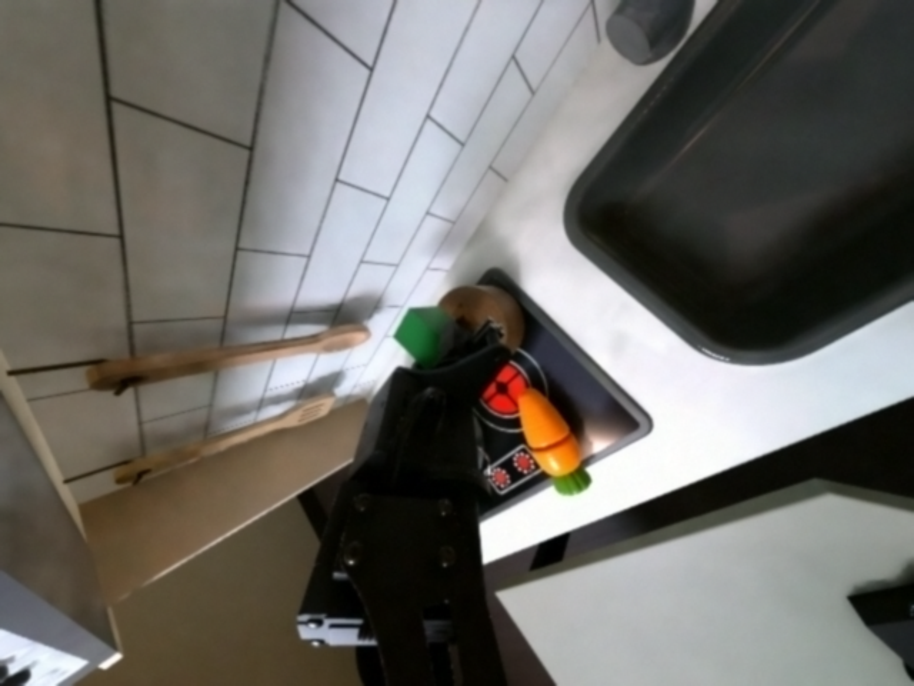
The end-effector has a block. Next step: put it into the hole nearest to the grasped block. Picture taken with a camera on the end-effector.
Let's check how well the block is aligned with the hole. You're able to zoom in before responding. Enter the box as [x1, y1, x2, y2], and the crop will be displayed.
[380, 240, 530, 390]
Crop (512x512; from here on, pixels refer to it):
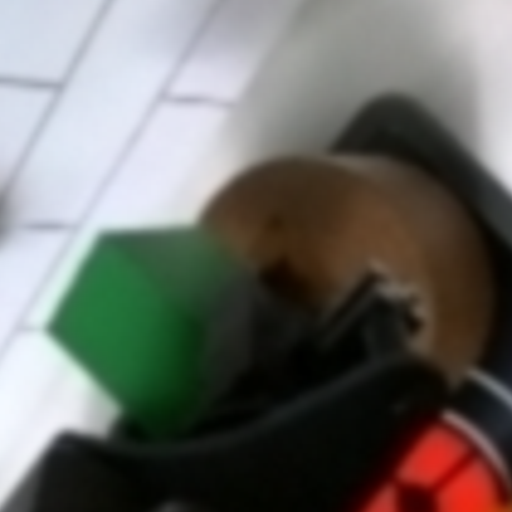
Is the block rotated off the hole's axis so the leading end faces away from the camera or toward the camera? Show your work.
If it were straight, the block would be seen about 37° from end-on
It's seen about 31° from end-on
Its tail end leans 37 - 31 = 6° toward the camera, so its leading end points away from the camera
Answer: away
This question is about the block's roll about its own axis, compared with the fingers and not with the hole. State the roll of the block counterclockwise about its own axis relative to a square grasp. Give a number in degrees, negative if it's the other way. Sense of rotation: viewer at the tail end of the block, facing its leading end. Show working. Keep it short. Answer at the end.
Across its leading end, its midline runs from (171, 267) to (287, 375)
Square in the fingers, that would run from (174, 262) to (282, 380)
So it's rolled about 5° counterclockwise
Answer: +5
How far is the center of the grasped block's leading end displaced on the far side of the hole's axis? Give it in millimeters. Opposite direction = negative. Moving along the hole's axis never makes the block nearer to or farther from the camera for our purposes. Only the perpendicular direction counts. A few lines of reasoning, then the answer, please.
Leading end at (227, 320), hole at (293, 309)
Gap along the axis ≈ 27.4 mm
Pushed straight in, it lands at (291, 304)
Its miss has a component of 1.2 px away from the camera
Scale that way ≈ 3.28 px/mm
Offset = 1.2 / 3.28 = 0.4 mm
Answer: +0.4
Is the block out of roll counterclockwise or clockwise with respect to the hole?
counterclockwise
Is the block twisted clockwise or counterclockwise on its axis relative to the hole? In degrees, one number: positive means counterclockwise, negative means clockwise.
+6
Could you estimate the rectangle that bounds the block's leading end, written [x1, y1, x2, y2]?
[145, 223, 319, 416]
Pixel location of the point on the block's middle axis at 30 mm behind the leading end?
(153, 339)
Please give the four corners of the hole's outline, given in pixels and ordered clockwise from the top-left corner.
(275, 212), (379, 331), (310, 404), (215, 289)
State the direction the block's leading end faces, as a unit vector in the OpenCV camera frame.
[0.47, -0.16, 0.87]
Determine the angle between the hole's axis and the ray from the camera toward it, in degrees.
33°
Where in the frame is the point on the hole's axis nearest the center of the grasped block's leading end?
(230, 324)
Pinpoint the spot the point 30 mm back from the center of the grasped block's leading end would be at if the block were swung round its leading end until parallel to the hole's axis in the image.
(141, 340)
